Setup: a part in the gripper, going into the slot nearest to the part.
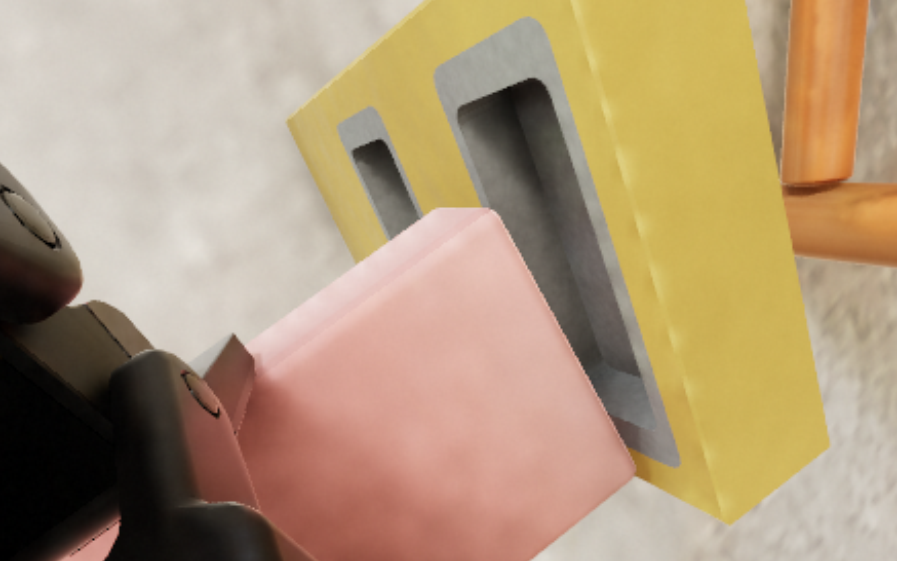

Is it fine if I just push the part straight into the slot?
No. Tilt the part's back end 5 deg toward the top of the picture and 8 deg toward the viewer, pivoting on its leading end. Move the part 9.6 mm toward the top of the picture and 6.5 mm toward the viewer. Then push it straight in.
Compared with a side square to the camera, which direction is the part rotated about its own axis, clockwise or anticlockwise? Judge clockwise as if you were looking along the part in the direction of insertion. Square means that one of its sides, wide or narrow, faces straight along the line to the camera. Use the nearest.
Clockwise
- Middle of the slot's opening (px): (555, 270)
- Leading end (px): (543, 338)
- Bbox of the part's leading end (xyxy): [442, 202, 644, 473]
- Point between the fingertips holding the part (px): (308, 520)
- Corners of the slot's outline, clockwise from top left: (452, 109), (543, 72), (660, 435), (563, 394)
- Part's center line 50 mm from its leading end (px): (330, 500)
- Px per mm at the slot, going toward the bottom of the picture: 5.5
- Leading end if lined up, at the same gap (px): (529, 286)
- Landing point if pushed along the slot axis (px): (568, 323)
